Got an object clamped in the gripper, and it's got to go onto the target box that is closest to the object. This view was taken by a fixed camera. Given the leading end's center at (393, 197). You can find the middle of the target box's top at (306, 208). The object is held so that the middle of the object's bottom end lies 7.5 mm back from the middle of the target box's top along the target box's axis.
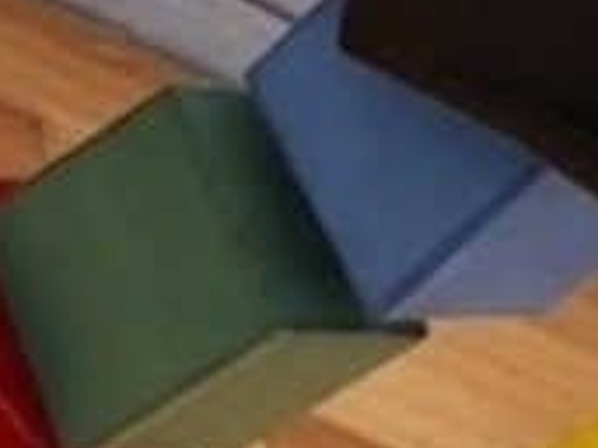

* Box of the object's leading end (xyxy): [235, 73, 547, 324]
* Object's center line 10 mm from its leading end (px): (455, 141)
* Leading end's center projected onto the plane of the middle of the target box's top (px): (338, 232)
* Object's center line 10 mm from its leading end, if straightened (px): (467, 150)

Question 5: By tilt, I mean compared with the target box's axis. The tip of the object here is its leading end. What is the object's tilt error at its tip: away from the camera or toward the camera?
The tip is off by 4° away from the camera.

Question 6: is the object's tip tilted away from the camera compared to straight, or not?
yes

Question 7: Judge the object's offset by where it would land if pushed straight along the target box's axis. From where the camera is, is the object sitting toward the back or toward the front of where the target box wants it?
back

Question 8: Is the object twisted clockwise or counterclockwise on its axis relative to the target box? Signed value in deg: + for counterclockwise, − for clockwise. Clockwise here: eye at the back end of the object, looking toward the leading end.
-2
